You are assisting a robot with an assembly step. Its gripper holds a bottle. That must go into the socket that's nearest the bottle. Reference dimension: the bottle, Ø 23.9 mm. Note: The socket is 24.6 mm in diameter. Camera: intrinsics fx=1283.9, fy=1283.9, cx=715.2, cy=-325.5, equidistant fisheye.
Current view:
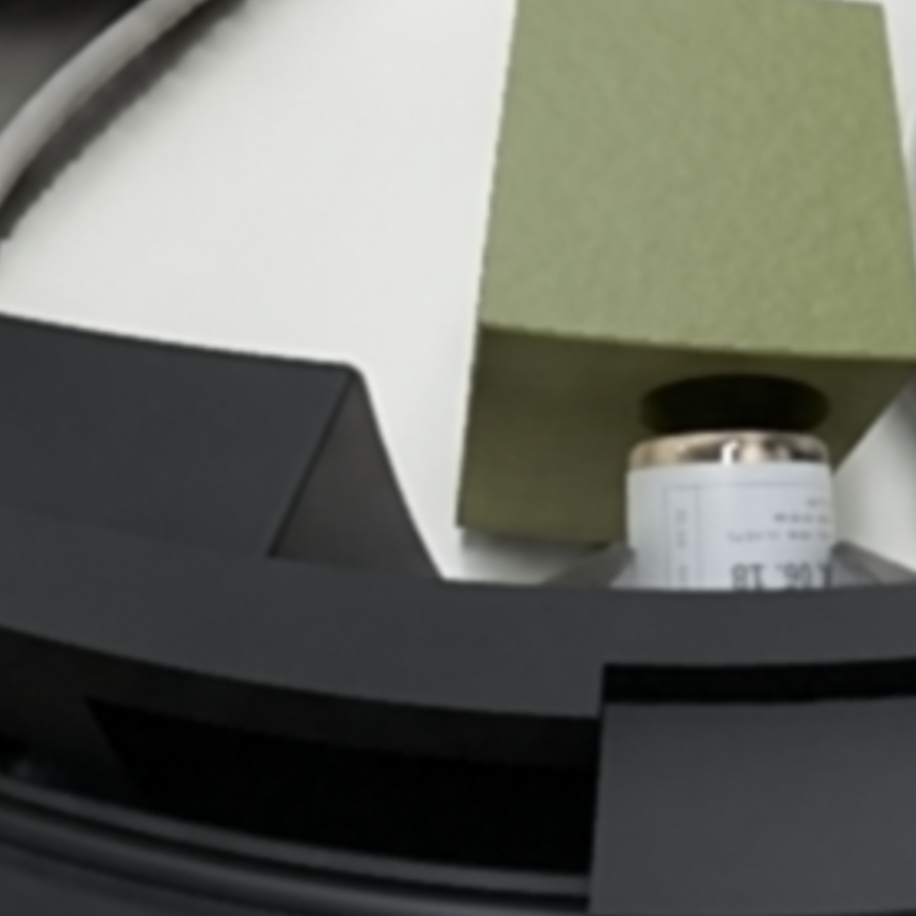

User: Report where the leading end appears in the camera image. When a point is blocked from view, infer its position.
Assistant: x=727, y=443
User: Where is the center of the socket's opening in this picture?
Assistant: x=733, y=412
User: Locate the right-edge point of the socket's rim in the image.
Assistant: x=832, y=408
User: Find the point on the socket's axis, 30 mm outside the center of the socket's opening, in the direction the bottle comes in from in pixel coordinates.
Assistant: x=737, y=636
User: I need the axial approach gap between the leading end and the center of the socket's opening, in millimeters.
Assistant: 5.8 mm
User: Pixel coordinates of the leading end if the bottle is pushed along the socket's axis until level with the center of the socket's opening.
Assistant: x=726, y=401
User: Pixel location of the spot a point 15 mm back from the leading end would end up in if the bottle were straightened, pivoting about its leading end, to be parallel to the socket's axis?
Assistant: x=729, y=557
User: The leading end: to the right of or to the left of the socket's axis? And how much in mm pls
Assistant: Left, 0.7 mm
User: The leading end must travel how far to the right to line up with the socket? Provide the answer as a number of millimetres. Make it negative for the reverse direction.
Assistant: 0.7
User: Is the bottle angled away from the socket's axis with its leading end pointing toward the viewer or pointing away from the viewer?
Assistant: Toward
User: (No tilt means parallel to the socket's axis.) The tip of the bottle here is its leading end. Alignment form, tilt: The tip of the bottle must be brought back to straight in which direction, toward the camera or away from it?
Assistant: The tip must be brought back 13° away from the camera.
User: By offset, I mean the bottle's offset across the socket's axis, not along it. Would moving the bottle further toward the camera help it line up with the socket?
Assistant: No
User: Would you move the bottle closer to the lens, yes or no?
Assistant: No
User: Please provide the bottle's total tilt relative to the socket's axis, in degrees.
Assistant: 13 degrees
